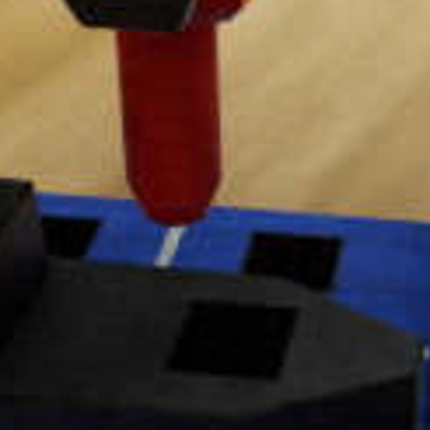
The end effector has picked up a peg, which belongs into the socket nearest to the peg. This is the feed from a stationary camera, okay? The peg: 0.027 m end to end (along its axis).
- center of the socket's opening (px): (233, 338)
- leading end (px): (176, 215)
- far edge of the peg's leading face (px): (175, 199)
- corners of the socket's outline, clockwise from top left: (192, 298), (300, 308), (278, 381), (162, 371)
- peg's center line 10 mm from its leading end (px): (169, 81)
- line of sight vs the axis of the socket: 49.3°
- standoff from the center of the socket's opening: 5.6 mm
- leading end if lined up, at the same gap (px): (229, 274)
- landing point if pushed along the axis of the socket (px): (182, 278)
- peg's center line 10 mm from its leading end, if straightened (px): (164, 90)
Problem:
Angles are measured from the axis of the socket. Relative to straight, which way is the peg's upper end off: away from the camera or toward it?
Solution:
Its upper end is off away from the camera.
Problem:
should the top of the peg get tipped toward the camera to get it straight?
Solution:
yes
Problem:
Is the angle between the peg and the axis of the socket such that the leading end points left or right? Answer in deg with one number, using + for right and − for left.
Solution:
-1.8
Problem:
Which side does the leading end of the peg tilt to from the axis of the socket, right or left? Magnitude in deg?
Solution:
1.8° left
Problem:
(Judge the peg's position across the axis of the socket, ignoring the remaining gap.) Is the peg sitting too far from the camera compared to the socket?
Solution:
Yes
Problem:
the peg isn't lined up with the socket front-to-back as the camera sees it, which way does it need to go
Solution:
forward, toward the camera
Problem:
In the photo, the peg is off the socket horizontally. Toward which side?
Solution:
The left side
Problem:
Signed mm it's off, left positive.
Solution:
3.2 mm
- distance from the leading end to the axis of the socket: 7.9 mm
